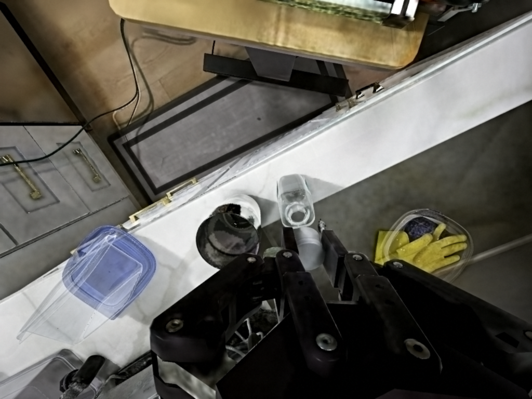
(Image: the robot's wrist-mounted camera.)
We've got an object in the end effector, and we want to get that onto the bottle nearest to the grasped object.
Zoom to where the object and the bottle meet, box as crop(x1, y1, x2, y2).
crop(250, 170, 350, 270)
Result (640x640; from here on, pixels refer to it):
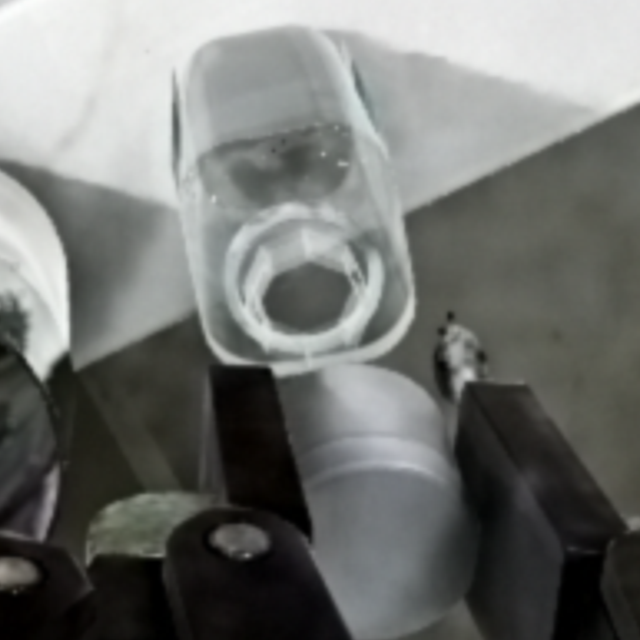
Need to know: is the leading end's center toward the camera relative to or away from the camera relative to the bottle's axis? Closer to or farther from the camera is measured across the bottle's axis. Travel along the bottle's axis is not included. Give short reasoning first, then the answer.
Leading end at [344, 448], bottle at [309, 311]
Gap along the axis ≈ 49.8 mm
Pushed straight on, it lands at [309, 291]
Its miss has a component of 19.6 px toward the camera
Scale that way ≈ 6.47 px/mm
Offset = 19.6 / 6.47 = 3.0 mm
Answer: toward
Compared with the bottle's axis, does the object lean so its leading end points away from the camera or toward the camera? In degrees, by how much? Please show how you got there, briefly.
If it were straight, the object would be seen about 27° from end-on
It's seen about 37° from end-on
Its rear end leans 37 - 27 = 10° away from the camera, so its leading end points toward the camera
Answer: toward, 10°
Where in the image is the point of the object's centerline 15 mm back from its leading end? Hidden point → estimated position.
[364, 534]
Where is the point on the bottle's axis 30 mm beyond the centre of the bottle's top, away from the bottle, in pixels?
[329, 399]
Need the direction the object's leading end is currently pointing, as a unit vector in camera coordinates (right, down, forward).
[0.00, -0.44, 0.90]
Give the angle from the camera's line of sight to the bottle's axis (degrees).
22°
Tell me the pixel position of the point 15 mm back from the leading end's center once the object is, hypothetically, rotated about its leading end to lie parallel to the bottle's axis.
[359, 514]
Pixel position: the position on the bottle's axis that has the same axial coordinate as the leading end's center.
[345, 473]
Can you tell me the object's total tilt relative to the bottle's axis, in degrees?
10°
